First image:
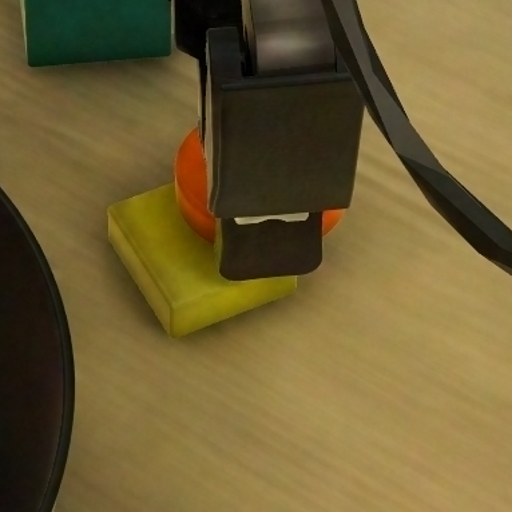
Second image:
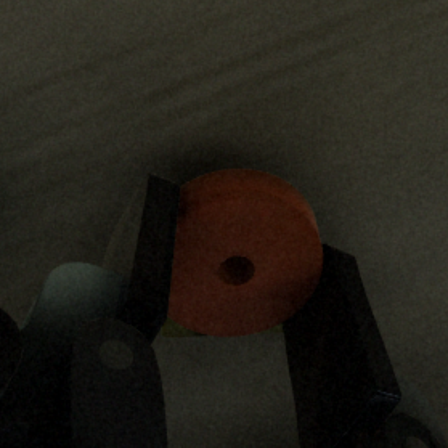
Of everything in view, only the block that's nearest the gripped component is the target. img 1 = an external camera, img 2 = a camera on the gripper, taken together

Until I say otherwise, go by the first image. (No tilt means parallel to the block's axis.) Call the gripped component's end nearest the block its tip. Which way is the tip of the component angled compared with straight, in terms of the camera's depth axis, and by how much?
Toward the camera, 3°

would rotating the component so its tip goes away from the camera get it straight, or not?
yes

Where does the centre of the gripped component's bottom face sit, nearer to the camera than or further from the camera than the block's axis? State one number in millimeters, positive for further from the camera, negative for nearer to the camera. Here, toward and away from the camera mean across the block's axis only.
9.5

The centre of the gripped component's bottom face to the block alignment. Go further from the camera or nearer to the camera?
nearer

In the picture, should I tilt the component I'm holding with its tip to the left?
Yes

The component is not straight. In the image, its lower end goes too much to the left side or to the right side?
right
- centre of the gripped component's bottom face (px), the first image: [262, 196]
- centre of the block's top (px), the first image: [202, 231]
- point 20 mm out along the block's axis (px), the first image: [204, 168]
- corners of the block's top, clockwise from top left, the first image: [105, 204], [231, 158], [301, 258], [171, 308]
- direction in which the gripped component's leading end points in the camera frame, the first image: [0.01, 0.68, 0.73]
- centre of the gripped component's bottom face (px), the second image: [234, 236]
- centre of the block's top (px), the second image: [235, 287]
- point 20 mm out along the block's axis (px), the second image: [246, 364]
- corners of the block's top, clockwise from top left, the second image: [171, 233], [311, 232], [292, 334], [160, 340]
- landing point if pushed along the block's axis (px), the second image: [233, 232]
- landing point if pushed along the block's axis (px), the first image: [262, 200]
